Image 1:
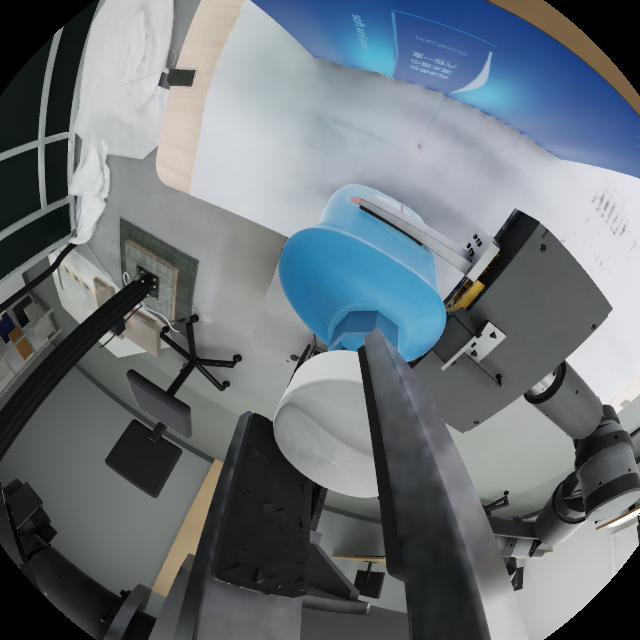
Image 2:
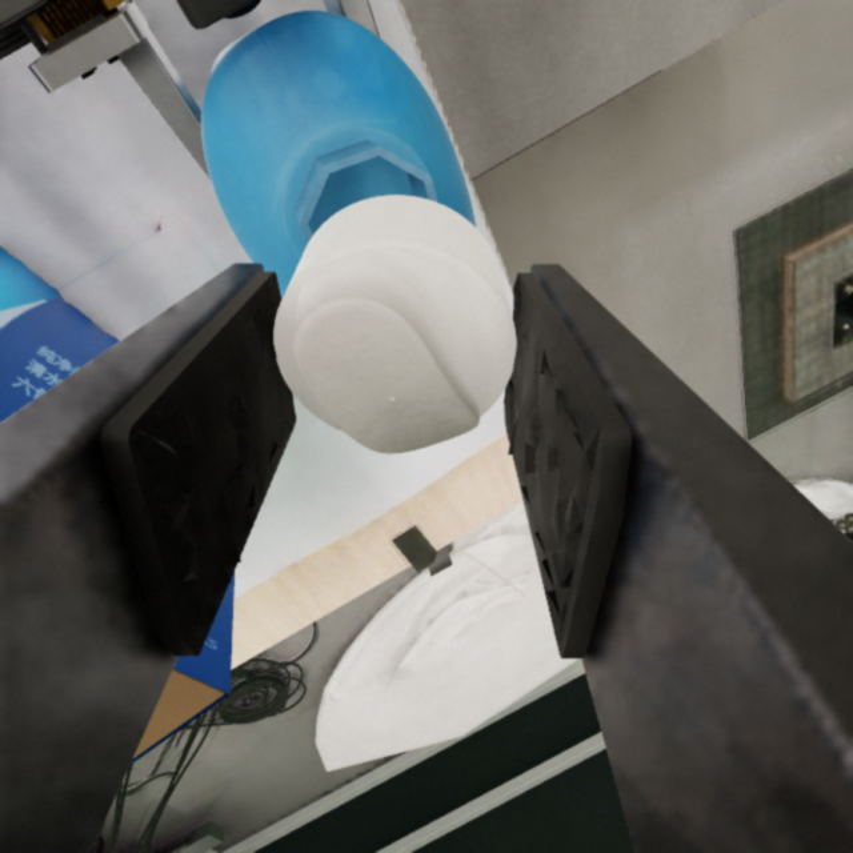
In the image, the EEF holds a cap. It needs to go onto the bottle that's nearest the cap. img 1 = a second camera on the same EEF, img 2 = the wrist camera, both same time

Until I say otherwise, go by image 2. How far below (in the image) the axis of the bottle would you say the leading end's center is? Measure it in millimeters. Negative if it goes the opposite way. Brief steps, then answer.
Leading end at (400, 298), bottle at (374, 227)
Gap along the axis ≈ 22.3 mm
Pushed straight on, it lands at (372, 260)
Its miss has a component of 32.2 px down in the image
Scale that way ≈ 5.54 px/mm
Offset = 32.2 / 5.54 = 5.8 mm
So: +5.8

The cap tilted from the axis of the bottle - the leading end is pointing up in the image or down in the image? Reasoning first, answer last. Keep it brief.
Leading end at (400, 298)
20 mm back along its center line: (393, 377)
If it were straight, that would be at (437, 350)
The difference has a component of 24.8 px down in the image
At about 7.17 px/mm, that's 24.8 / 7.17 = 3.5 mm
Its tail end leans asin(3.5 / 20) = 10° that way, so its leading end points up in the image
So: Up

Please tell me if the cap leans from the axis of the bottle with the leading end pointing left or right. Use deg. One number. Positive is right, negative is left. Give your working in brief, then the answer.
Leading end at (400, 298)
20 mm back along its center line: (393, 377)
If it were straight, that would be at (437, 350)
The difference has a component of 41.8 px left
At about 7.7 px/mm, that's 41.8 / 7.7 = 5.4 mm
Its tail end leans asin(5.4 / 20) = 16° that way, so its leading end points right
So: +16
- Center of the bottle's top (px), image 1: (363, 359)
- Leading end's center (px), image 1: (343, 399)
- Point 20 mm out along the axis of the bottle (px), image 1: (354, 404)
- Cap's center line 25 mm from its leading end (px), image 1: (333, 465)
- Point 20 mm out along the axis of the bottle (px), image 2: (400, 256)
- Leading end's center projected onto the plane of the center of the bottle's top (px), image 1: (355, 347)

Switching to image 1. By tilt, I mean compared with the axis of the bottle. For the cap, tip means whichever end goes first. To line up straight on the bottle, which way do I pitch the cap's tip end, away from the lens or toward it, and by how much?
Toward the lens, 18°
